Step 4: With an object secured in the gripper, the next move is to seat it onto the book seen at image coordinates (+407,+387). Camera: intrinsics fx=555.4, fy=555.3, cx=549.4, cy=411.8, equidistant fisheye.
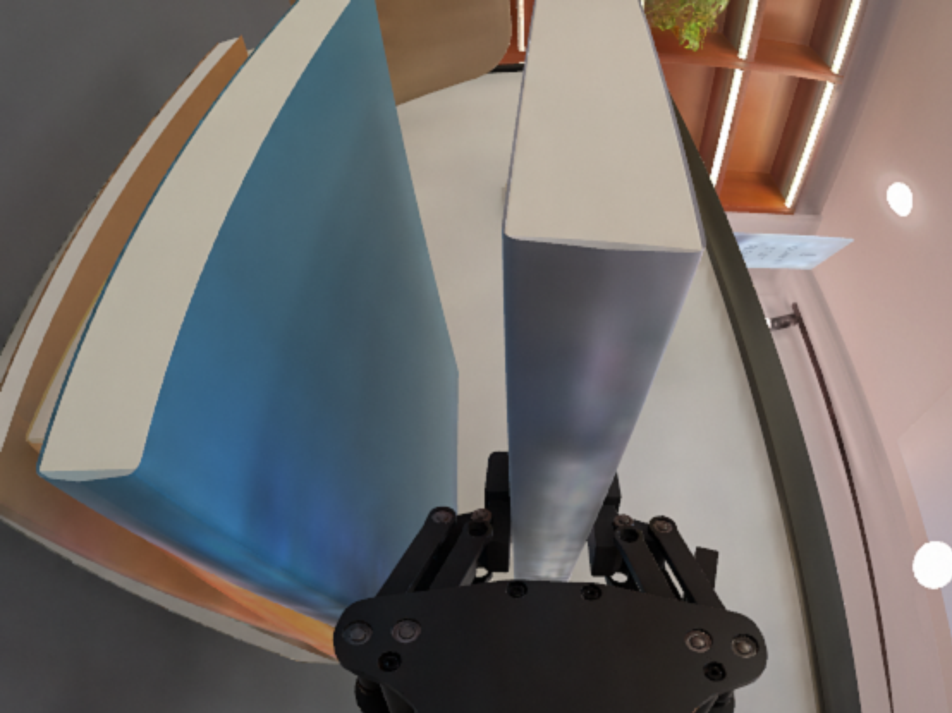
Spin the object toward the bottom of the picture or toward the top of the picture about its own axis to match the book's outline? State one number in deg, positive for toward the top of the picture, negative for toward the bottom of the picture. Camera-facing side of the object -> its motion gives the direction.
1
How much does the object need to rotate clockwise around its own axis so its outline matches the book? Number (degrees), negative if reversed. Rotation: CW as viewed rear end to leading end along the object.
1
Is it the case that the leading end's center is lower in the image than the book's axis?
No
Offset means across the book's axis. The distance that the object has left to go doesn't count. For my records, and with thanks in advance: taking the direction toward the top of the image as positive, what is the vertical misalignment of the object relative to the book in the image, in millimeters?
+27 mm
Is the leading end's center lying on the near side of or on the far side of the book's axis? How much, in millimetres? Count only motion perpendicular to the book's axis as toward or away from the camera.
Unclear from this view: probably between 3 mm to the far side and 14 mm to the far side. I'd look again from closer, or from another side.
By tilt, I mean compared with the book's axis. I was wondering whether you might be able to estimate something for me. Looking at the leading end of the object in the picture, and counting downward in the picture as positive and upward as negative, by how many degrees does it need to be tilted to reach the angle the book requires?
+6°
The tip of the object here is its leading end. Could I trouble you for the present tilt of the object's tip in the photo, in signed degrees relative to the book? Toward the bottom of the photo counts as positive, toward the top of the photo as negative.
-6°
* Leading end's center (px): [526, 302]
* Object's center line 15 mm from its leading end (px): [568, 304]
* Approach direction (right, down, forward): [-1.00, 0.06, -0.03]
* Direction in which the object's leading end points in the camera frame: [-1.00, -0.05, -0.03]
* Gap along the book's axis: 43 mm
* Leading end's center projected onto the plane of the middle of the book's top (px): [405, 311]
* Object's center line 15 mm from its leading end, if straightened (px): [568, 300]
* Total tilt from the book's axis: 6°
